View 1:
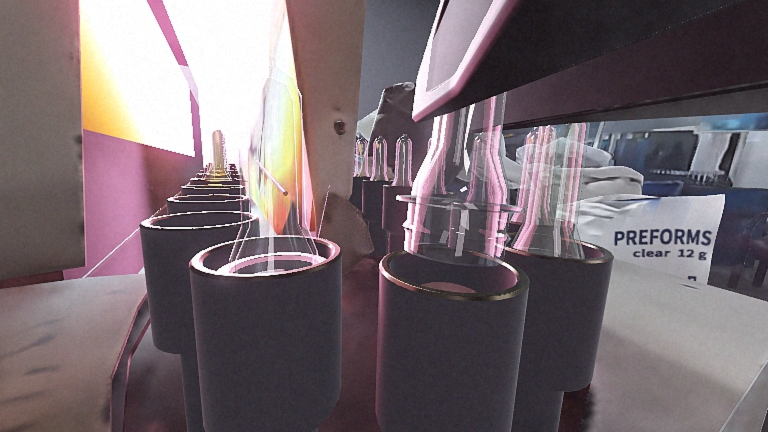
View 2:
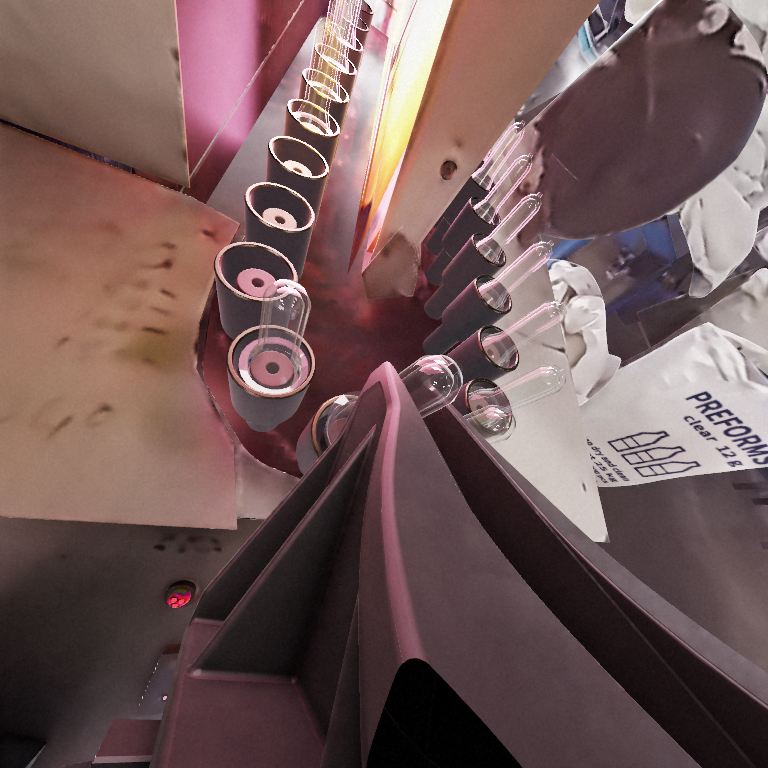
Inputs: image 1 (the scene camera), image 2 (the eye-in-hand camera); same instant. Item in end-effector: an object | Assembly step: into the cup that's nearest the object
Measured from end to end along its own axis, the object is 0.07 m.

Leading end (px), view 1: (451, 252)
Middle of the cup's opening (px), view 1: (450, 265)
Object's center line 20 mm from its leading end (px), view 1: (460, 176)
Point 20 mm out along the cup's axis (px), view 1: (455, 192)
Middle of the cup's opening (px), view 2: (352, 432)
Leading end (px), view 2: (350, 433)
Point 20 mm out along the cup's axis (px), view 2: (367, 420)
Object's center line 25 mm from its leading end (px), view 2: (376, 417)
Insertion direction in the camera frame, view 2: [-0.42, 0.39, 0.82]
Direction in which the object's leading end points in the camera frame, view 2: [-0.50, 0.40, 0.77]
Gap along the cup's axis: 4.4 mm
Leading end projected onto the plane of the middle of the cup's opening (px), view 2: (347, 436)
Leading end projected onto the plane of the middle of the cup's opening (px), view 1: (450, 268)

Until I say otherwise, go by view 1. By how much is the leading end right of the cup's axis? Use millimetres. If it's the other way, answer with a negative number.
+0.1

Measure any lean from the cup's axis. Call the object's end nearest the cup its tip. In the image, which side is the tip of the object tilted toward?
Left

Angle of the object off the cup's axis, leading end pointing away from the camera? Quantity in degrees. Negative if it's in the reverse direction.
-4.8

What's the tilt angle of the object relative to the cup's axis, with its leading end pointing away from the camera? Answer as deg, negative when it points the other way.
-4.8

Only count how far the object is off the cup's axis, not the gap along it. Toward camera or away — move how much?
3.1 mm away from the camera.
